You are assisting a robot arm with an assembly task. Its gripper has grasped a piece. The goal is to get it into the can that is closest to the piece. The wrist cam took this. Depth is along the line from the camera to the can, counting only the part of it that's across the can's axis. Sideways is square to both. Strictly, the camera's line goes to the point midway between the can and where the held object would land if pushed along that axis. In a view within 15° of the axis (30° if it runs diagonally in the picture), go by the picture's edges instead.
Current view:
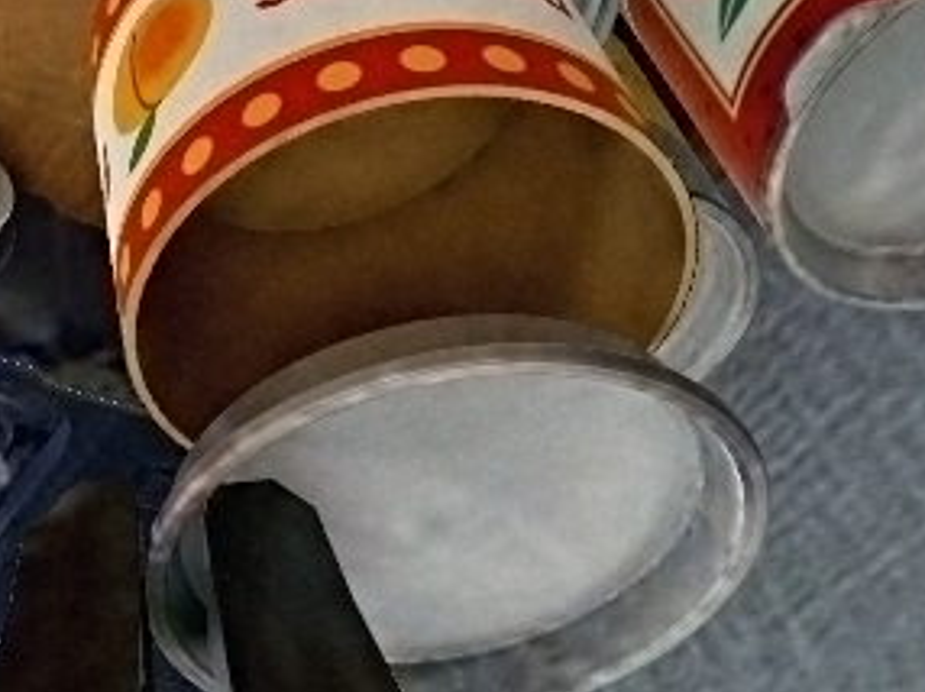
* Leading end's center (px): (433, 504)
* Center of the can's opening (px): (408, 315)
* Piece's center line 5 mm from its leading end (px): (443, 541)
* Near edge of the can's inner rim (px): (342, 111)
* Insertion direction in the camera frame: [-0.10, -0.68, 0.73]
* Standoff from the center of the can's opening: 16.9 mm
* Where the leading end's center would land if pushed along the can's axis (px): (396, 390)

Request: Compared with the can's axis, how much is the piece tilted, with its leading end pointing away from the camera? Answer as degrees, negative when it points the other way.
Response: +2

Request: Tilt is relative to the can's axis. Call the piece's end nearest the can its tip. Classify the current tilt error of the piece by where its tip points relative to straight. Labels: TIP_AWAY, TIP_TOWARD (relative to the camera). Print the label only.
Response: TIP_AWAY

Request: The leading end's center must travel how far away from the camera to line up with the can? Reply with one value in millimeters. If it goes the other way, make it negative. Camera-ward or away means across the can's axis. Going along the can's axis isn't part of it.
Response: -12.4

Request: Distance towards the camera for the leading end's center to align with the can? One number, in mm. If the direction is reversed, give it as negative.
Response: +12.4

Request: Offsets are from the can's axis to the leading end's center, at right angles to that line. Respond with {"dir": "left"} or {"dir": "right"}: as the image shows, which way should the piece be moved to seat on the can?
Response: {"dir": "right"}

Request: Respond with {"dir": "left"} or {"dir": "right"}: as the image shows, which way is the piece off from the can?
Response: {"dir": "left"}

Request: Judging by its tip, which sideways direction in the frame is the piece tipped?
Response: Right
